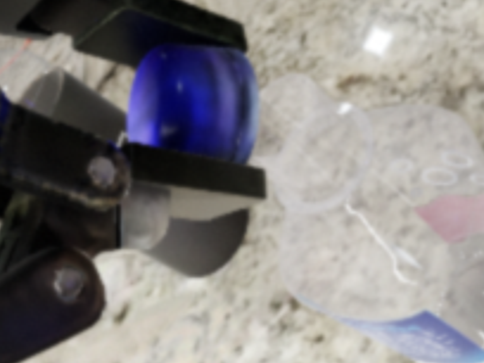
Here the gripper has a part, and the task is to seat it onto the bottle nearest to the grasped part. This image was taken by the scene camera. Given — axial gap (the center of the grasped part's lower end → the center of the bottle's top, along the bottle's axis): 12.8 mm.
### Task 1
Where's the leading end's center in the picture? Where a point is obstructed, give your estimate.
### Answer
[226, 115]
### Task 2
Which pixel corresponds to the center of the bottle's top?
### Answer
[275, 117]
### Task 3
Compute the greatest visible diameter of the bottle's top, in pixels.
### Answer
104 px
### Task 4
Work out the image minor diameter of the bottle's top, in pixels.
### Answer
63 px
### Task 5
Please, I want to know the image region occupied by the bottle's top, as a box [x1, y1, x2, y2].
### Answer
[236, 72, 317, 164]
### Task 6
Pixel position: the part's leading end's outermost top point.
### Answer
[241, 51]
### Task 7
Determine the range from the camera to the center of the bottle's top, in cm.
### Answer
14.1 cm
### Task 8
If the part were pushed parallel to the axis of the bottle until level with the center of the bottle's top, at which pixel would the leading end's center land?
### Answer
[260, 142]
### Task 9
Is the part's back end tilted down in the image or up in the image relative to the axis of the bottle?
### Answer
Down
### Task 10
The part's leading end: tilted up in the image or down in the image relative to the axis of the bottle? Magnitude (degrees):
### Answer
Up, 29°
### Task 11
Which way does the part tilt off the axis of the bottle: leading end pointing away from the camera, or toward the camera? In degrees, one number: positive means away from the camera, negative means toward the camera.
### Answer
-2
